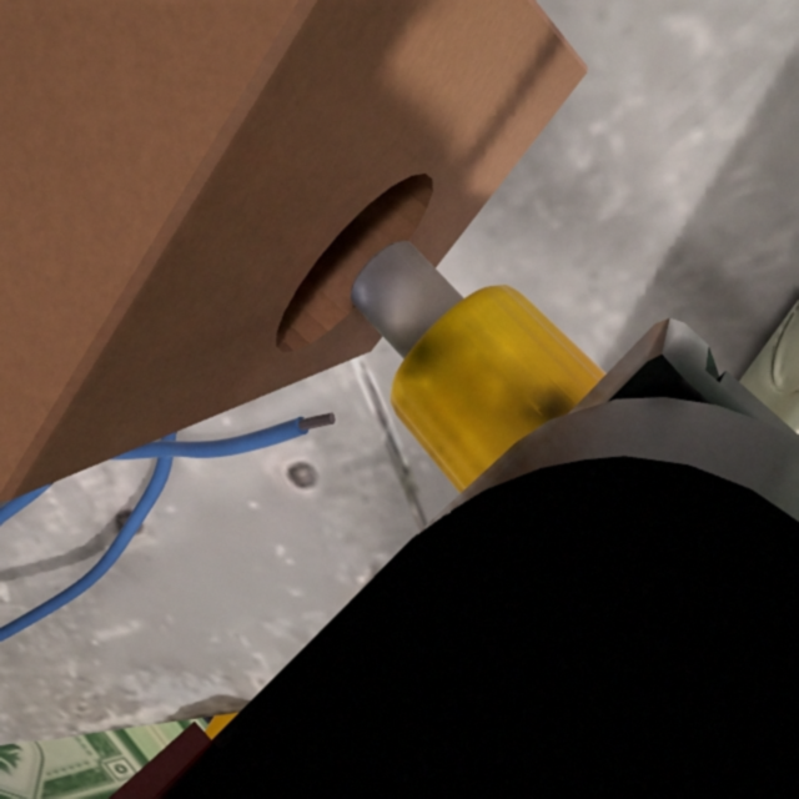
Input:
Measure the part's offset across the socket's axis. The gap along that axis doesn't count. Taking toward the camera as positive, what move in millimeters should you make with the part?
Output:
3 mm

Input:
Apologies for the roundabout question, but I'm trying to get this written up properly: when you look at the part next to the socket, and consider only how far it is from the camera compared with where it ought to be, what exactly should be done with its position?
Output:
Move it closer to the camera

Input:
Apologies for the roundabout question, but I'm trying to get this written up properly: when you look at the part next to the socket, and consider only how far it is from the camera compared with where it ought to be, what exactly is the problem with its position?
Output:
It's too far from the camera

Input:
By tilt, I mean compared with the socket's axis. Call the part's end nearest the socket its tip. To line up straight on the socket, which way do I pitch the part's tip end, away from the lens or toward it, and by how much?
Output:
Toward the lens, 8°

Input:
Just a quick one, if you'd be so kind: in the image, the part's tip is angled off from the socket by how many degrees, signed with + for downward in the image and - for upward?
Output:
-5°

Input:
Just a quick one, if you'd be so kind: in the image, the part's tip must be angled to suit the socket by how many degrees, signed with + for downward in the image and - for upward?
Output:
+5°

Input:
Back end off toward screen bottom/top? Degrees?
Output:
Toward screen bottom, 5°

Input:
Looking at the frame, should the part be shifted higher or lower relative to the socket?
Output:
Lower
